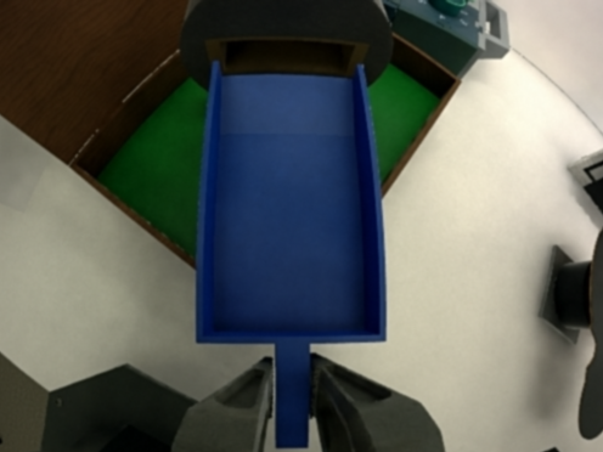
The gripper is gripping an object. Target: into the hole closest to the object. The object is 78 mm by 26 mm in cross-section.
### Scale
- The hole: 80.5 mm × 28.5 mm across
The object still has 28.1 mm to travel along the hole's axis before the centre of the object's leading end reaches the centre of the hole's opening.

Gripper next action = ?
Move the object 12.3 mm away from the viewer. Then slide it straight in.
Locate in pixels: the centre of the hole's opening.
[286, 55]
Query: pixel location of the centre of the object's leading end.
[287, 74]
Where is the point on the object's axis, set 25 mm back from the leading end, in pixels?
[288, 108]
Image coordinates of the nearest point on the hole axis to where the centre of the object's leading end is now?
[288, 87]
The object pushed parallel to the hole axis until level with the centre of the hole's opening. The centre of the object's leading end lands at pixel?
[286, 42]
